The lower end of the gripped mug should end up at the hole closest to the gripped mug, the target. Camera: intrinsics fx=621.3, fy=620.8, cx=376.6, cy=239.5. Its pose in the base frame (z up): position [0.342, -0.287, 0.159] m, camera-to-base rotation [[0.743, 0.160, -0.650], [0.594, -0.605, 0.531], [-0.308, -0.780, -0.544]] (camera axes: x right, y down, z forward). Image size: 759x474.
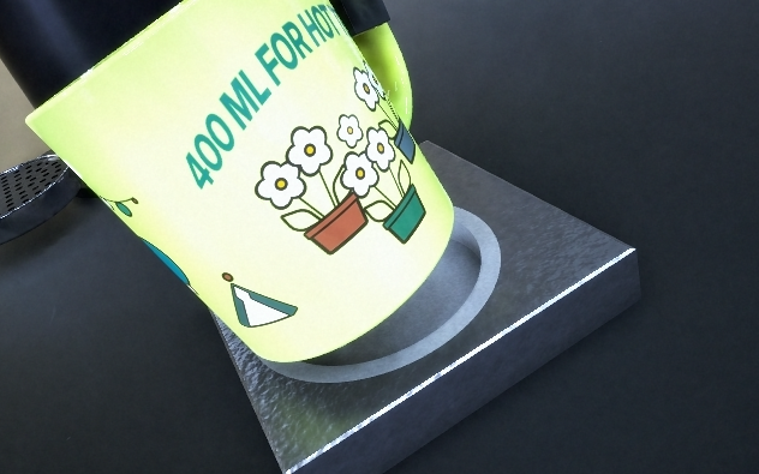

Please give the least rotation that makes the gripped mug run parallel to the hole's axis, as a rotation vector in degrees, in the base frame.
[-7, 13, 0]
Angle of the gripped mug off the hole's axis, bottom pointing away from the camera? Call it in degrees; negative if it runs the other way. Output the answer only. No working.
-6
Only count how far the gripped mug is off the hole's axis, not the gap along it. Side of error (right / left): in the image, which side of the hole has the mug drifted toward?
Left
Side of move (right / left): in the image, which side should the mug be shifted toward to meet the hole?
Right
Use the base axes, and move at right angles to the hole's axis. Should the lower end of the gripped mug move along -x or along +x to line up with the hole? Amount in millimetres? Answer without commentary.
-x, 6.3 mm
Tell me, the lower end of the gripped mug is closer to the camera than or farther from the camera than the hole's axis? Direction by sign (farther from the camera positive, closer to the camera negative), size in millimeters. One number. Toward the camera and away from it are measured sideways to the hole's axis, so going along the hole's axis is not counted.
-11.8
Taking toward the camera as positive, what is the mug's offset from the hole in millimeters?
11.8 mm
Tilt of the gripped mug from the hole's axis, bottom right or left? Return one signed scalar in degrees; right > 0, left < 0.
+13
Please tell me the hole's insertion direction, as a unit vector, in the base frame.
[0.00, 0.00, -1.00]
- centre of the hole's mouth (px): [369, 278]
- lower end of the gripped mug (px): [347, 266]
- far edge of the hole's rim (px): [345, 226]
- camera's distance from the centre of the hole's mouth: 23.2 cm
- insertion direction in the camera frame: [0.31, 0.78, 0.54]
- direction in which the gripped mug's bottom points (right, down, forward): [0.53, 0.72, 0.45]
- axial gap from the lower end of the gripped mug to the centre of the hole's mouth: 16.8 mm
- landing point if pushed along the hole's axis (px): [363, 302]
